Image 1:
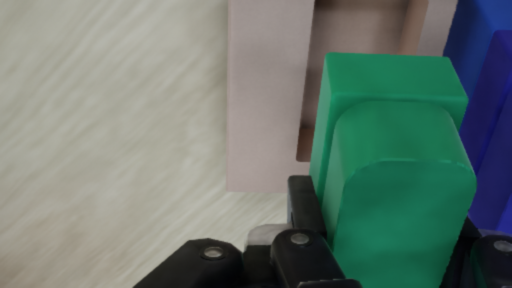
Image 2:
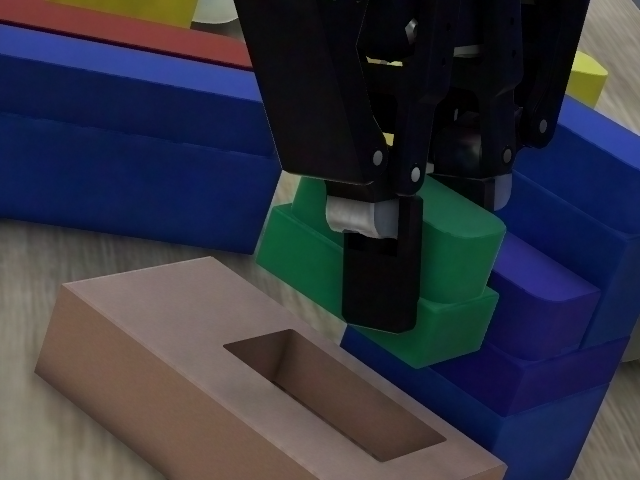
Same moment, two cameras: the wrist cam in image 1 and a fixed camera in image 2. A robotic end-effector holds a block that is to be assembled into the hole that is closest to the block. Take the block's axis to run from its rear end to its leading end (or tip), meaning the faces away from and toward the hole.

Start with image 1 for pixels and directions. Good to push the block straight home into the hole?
Yes. It's lined up and straight, so guide it straight in.
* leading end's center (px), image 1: [367, 149]
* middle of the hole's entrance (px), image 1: [355, 89]
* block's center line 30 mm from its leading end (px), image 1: [384, 229]
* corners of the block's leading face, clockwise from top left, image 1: [324, 51], [450, 56], [401, 227], [301, 224]
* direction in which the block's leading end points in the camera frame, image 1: [0.01, -0.64, 0.77]
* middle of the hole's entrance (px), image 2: [334, 392]
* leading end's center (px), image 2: [366, 305]
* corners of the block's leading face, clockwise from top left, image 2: [252, 261], [321, 247], [481, 350], [415, 370]
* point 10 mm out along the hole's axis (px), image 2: [345, 363]
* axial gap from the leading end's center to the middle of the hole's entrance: 29.6 mm
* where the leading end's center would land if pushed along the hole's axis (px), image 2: [333, 392]
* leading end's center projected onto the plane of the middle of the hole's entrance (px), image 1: [354, 89]
